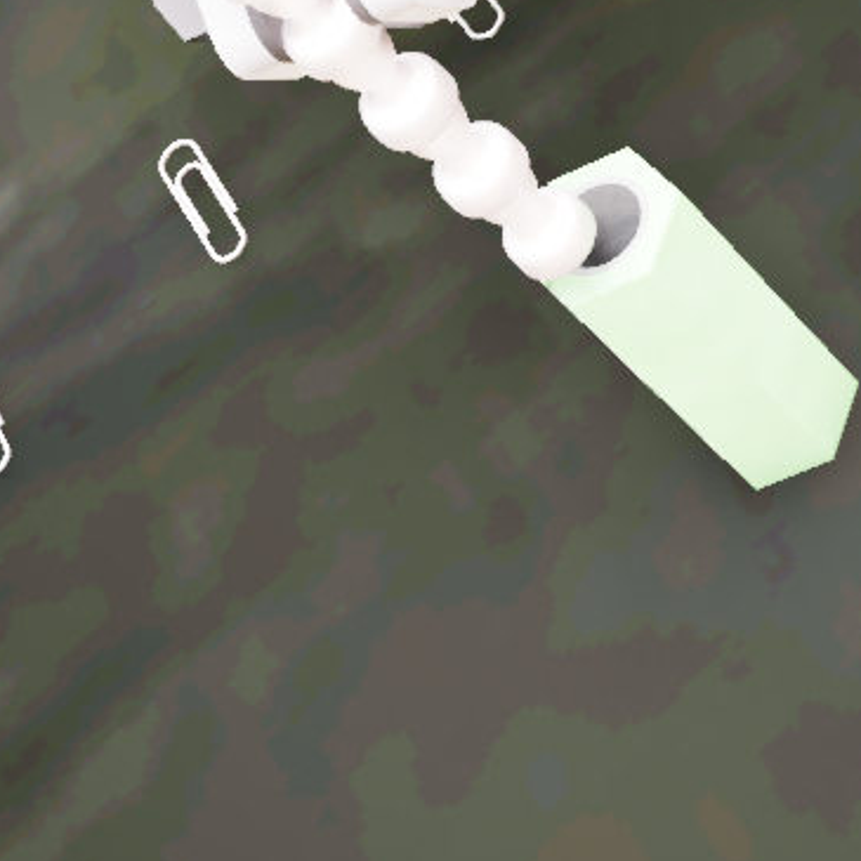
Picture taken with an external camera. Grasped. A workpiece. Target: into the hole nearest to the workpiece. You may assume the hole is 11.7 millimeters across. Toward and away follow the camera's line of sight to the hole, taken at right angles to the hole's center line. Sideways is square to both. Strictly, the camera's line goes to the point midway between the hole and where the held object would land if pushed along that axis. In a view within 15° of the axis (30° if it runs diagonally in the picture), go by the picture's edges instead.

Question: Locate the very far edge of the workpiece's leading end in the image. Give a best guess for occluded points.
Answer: (534, 217)
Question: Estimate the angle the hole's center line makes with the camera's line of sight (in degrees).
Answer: 43
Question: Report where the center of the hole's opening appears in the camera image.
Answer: (598, 225)
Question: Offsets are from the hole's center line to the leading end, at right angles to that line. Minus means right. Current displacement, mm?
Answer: 5 mm
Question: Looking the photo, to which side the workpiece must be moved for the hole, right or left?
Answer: Right
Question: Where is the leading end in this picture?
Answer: (558, 241)
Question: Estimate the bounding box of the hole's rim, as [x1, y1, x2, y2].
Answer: [555, 183, 641, 268]
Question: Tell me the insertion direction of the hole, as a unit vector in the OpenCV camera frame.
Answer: [0.48, 0.48, 0.73]
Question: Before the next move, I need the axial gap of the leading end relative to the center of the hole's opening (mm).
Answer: 7
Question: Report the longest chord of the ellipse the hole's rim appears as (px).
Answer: 97
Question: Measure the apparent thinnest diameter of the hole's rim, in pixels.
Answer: 71
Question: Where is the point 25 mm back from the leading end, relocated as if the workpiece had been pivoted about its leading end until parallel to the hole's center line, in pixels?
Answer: (451, 135)
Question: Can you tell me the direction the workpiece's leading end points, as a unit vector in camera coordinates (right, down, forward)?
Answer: [0.49, 0.46, 0.74]
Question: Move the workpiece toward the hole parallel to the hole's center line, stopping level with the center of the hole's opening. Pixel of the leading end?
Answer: (585, 268)
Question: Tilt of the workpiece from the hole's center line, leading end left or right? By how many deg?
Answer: 1° right
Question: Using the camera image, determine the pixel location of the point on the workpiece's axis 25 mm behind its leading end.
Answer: (449, 139)
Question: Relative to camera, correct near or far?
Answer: Far
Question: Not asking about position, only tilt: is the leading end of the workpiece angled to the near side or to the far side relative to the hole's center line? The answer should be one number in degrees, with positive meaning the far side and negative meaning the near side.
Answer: 1
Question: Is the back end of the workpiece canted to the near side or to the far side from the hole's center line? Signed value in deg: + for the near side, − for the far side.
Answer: 1
